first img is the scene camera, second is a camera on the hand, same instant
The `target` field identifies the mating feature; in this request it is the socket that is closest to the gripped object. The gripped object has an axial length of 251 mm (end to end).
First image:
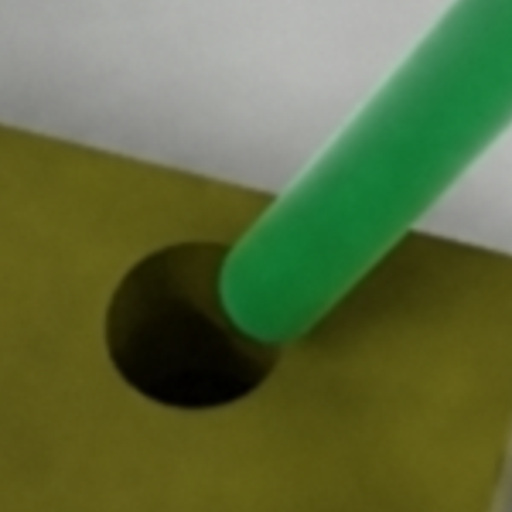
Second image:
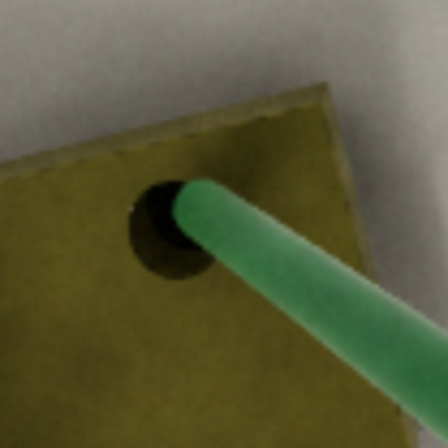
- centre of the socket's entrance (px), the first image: (197, 323)
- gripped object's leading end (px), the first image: (272, 287)
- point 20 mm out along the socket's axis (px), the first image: (196, 164)
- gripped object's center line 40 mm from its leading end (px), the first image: (484, 65)
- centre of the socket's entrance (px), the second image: (175, 230)
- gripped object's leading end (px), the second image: (202, 209)
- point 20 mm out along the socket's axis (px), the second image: (155, 263)
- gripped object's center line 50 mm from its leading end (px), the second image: (323, 300)
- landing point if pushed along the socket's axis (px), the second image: (204, 204)
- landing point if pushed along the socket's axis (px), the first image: (272, 310)
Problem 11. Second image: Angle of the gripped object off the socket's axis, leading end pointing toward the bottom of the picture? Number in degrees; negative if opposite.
-1
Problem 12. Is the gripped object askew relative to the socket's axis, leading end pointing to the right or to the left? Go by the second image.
left
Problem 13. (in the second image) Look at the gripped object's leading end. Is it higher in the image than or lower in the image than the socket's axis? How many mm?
higher, 3.5 mm
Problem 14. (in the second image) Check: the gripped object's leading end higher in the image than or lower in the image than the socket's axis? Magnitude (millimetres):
higher, 3.5 mm
